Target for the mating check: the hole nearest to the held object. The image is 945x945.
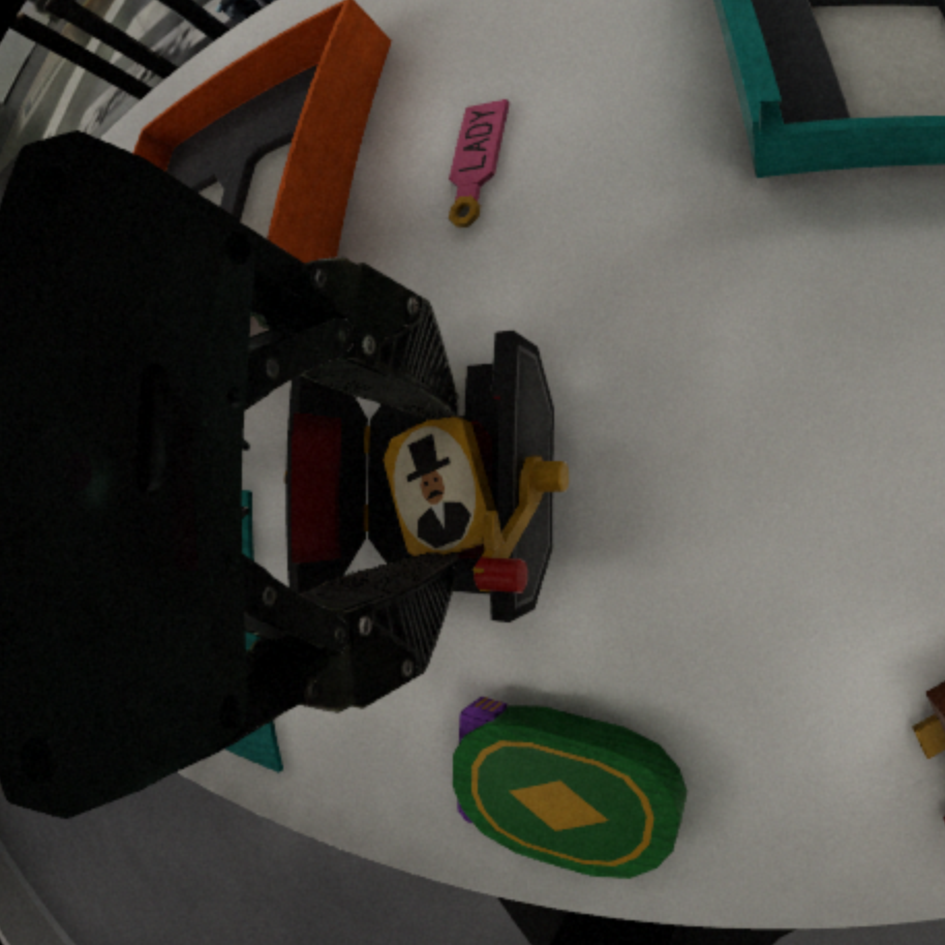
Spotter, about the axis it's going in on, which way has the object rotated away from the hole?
Counterclockwise
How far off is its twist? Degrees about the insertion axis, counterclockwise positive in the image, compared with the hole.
+19
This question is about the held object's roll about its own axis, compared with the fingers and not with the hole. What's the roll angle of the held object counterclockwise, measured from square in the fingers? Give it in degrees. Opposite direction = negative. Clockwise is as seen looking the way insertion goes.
20
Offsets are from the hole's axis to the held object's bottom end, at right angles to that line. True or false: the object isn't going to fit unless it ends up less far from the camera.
False
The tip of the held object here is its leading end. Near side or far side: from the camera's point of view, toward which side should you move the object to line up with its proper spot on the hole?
Far side
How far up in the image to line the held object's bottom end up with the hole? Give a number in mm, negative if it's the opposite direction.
0
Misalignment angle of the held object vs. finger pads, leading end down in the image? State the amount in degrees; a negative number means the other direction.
0
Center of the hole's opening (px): (443, 489)
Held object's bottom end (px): (443, 488)
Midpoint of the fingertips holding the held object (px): (449, 486)
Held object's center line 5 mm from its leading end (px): (435, 488)
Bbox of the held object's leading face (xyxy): [390, 407, 505, 565]
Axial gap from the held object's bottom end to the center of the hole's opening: 4 mm
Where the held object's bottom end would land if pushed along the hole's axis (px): (448, 488)
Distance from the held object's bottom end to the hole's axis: 2 mm
